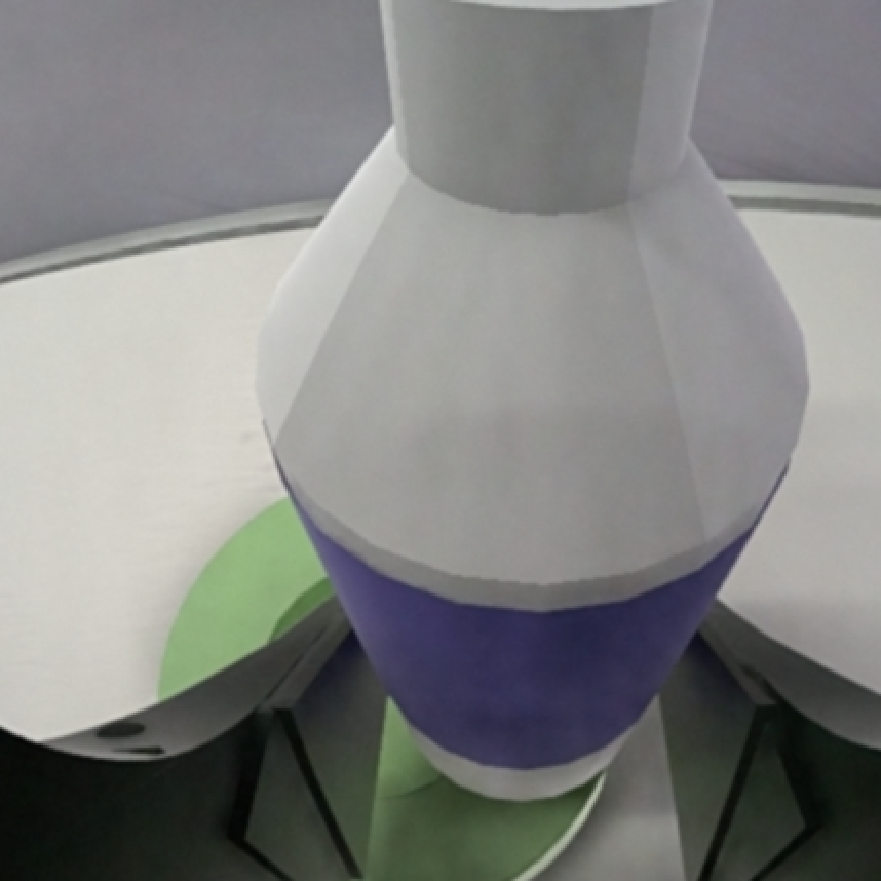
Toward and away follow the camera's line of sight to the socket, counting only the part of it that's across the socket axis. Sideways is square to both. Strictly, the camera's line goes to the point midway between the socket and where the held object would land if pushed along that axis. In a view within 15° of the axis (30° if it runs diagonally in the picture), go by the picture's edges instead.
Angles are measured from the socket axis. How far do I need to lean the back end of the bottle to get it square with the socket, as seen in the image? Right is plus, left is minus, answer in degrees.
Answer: -4°

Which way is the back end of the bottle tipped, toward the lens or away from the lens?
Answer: Toward the lens

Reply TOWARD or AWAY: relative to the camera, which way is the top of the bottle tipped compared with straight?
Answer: TOWARD

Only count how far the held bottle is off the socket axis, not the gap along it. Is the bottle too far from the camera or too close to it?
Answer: Too close to the camera, by 18 mm.

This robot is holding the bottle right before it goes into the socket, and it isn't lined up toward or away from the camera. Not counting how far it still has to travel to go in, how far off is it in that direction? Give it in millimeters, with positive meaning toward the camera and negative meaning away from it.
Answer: +18 mm

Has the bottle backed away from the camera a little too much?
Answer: No

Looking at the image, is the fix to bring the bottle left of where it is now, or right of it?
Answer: The fix is to bring it left.
